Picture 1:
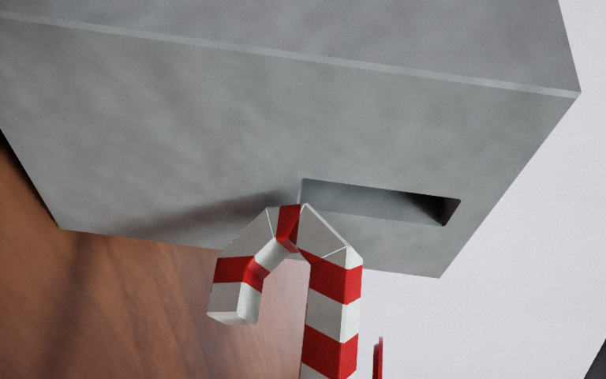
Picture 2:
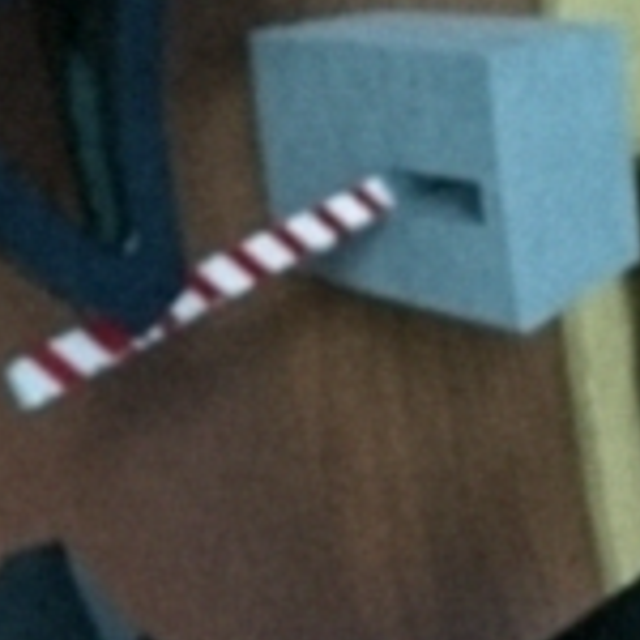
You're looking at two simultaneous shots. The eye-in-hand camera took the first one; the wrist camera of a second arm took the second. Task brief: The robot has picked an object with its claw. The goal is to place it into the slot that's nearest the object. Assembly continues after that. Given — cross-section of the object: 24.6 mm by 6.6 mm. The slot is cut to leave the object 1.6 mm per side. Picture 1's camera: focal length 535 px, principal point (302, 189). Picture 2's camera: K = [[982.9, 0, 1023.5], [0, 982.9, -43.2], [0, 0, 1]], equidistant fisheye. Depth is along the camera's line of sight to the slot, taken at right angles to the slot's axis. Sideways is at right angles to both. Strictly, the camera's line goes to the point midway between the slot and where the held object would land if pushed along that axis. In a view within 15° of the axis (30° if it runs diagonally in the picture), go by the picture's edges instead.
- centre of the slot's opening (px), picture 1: (375, 203)
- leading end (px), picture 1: (293, 211)
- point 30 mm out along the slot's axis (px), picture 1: (370, 377)
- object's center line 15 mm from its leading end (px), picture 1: (283, 295)
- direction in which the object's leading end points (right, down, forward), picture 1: [0.11, -0.88, 0.46]
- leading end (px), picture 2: (382, 197)
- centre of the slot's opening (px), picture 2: (435, 196)
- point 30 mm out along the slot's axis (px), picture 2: (335, 235)
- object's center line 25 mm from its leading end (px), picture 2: (301, 240)
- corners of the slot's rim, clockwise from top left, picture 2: (389, 166), (480, 182), (485, 227), (394, 209)
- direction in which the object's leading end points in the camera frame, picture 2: [0.16, -0.16, 0.97]
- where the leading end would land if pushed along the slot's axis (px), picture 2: (391, 194)
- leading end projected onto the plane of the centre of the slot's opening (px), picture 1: (295, 197)
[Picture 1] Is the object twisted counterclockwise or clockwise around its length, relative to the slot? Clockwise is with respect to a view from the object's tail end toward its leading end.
counterclockwise
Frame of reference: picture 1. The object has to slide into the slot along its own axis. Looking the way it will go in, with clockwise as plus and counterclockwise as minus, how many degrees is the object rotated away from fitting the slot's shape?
-29.2°
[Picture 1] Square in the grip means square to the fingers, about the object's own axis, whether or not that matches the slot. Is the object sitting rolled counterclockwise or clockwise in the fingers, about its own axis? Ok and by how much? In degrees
counterclockwise, 27.6°
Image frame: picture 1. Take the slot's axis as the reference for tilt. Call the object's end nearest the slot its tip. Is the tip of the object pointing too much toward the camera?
Yes
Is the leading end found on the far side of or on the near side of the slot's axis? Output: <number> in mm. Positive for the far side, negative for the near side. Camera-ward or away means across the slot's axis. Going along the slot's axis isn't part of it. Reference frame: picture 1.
0
